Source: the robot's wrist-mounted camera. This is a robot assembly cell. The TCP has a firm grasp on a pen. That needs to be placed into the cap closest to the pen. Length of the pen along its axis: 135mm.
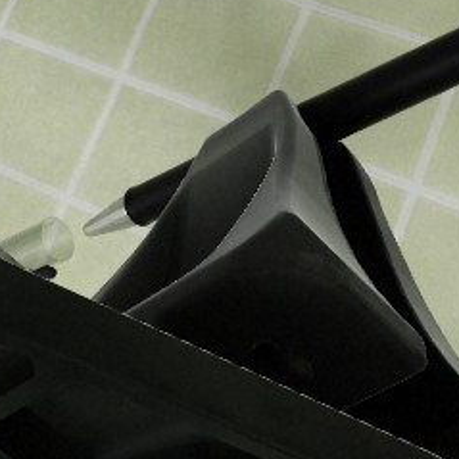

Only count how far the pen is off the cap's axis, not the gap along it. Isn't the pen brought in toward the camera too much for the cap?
No
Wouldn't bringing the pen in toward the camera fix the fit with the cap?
Yes
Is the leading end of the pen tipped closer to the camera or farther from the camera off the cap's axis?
farther
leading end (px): (87, 230)
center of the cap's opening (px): (57, 239)
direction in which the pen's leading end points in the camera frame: [-0.74, 0.43, 0.52]
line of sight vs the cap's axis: 49°
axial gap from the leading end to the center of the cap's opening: 1 mm
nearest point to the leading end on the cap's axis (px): (63, 236)
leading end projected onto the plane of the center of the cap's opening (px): (82, 232)
